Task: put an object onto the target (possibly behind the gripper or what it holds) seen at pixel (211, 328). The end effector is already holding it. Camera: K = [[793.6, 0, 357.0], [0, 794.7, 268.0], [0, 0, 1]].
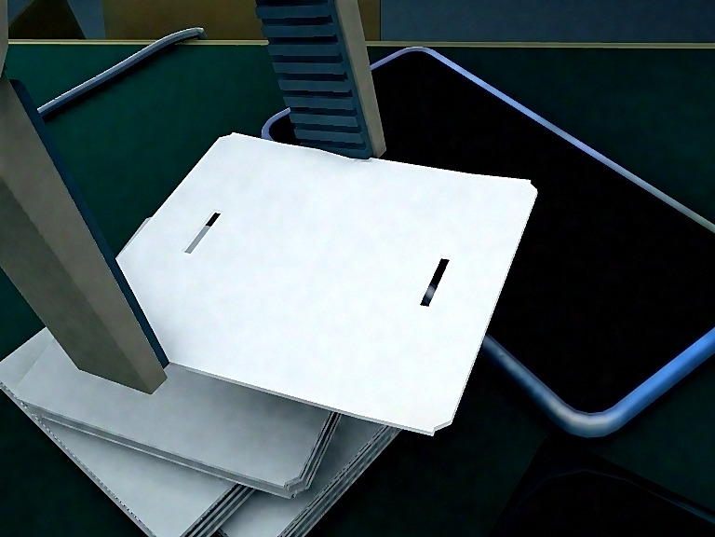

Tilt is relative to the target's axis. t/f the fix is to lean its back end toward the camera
true

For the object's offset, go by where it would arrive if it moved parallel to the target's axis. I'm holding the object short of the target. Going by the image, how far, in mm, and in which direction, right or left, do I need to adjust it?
26.6 mm, left

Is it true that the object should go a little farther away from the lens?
Yes

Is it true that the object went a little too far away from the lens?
No

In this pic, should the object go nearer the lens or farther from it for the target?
Farther

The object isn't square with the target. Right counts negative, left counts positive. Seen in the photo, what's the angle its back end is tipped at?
-2°

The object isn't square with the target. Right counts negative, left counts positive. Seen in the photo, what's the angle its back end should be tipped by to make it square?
2°
